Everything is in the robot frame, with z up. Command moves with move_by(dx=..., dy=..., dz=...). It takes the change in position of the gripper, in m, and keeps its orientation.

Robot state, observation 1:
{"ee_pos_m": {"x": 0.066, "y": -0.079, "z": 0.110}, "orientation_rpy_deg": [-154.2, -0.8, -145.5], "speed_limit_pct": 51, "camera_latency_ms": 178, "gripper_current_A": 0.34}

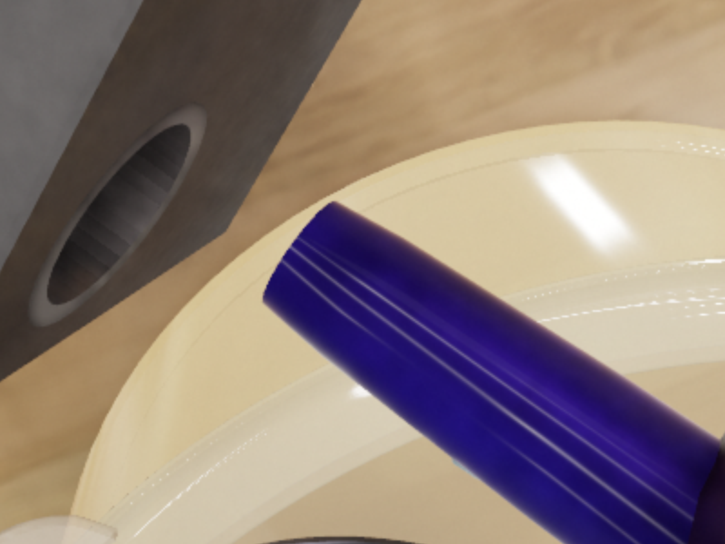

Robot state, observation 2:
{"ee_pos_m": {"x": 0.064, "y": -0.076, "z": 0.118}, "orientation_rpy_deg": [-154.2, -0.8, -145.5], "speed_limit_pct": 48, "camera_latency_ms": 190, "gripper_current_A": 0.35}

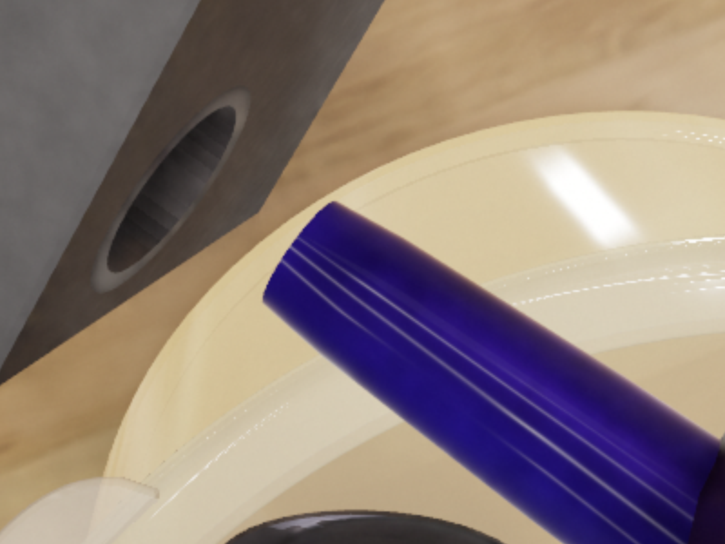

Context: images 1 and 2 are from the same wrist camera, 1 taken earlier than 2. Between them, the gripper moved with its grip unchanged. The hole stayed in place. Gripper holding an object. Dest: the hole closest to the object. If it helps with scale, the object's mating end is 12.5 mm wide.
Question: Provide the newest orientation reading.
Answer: [-154.2, -0.8, -145.5]
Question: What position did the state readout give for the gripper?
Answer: {"x": 0.064, "y": -0.076, "z": 0.118}
